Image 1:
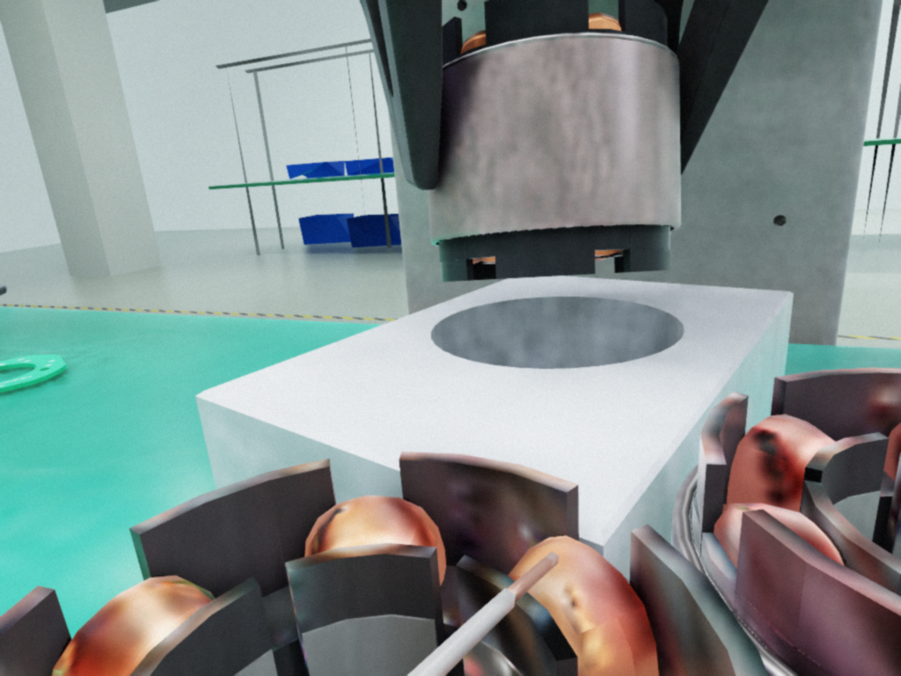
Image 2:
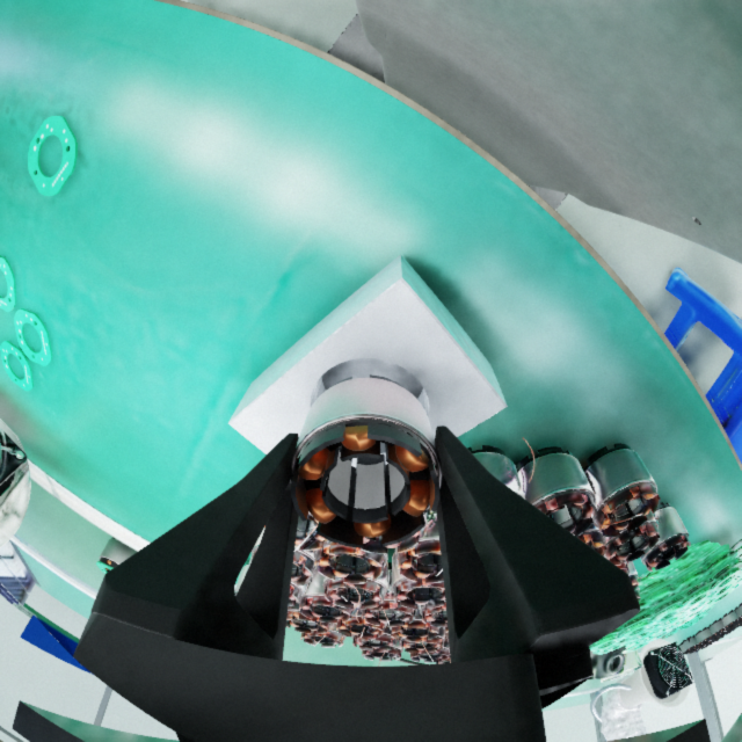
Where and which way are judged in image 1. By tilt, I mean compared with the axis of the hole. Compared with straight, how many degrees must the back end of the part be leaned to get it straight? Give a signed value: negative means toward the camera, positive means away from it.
-11.6°
